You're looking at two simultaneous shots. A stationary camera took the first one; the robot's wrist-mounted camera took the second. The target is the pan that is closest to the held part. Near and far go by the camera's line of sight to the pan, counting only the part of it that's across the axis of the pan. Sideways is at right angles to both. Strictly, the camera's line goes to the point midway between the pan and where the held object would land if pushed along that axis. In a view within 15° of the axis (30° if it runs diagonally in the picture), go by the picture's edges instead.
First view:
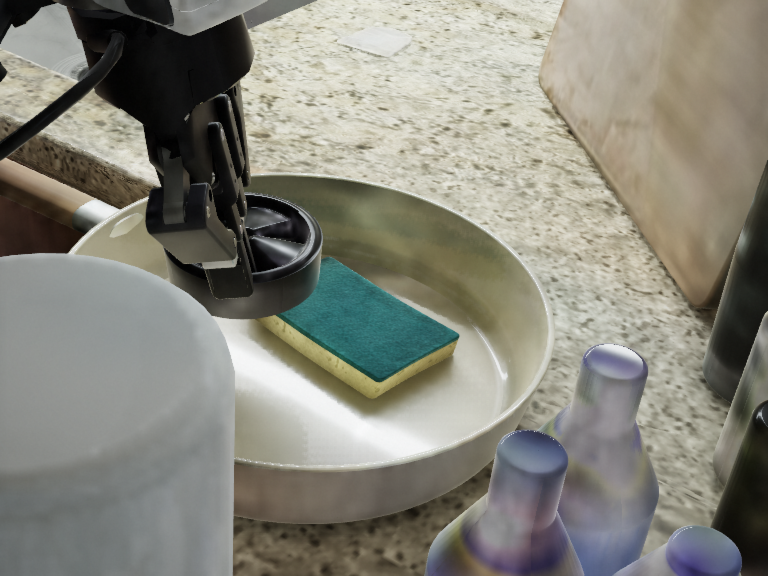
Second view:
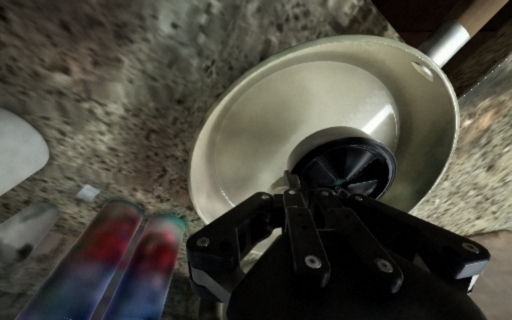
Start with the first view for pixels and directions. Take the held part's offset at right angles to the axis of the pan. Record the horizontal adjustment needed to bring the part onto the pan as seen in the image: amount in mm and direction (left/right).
36 mm right
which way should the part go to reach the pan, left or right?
right
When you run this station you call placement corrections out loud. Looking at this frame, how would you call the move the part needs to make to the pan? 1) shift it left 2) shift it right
2
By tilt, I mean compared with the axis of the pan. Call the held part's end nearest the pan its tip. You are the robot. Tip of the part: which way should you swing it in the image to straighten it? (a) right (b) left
b
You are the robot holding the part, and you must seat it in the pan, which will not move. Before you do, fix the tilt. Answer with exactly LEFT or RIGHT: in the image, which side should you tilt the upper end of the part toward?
RIGHT
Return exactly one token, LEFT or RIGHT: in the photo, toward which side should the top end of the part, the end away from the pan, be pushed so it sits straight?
RIGHT
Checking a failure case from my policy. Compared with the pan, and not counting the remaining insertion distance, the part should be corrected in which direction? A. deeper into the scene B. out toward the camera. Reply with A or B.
B
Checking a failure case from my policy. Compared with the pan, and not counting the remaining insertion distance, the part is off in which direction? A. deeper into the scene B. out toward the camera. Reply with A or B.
A
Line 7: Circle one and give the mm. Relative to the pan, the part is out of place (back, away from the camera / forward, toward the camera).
Back, away from the camera, 4 mm
